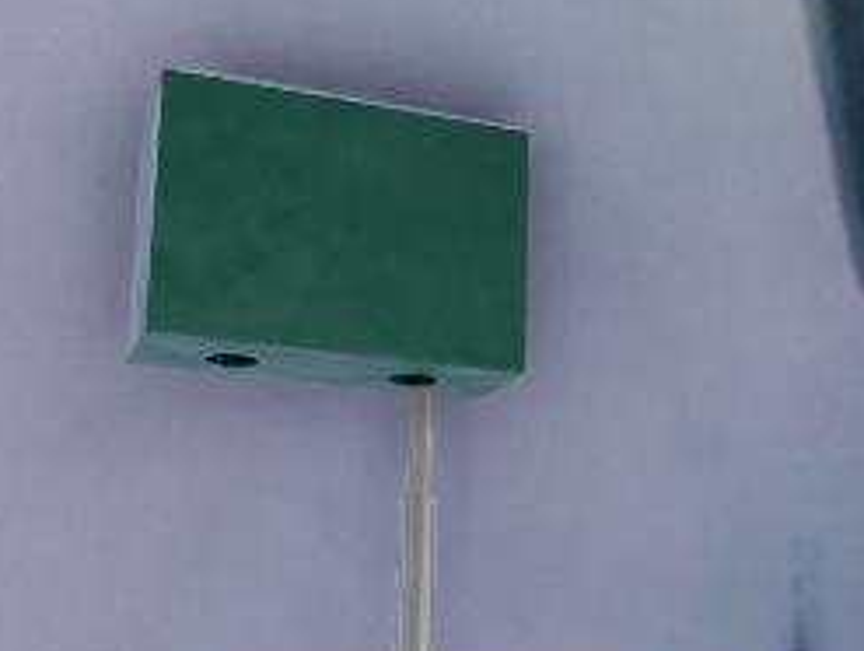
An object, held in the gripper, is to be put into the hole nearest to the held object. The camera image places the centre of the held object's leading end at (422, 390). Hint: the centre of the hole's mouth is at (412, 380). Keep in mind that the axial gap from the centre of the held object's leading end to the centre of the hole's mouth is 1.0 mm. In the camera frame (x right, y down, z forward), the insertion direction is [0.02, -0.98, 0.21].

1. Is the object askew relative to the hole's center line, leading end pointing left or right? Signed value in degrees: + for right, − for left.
0
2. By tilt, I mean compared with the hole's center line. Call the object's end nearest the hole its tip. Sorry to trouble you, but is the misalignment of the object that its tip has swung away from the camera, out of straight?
Yes
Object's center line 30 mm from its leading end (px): (415, 606)
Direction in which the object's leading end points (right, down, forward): [0.02, -0.91, 0.42]
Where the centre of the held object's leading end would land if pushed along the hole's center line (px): (422, 384)
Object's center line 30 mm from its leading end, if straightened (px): (416, 616)
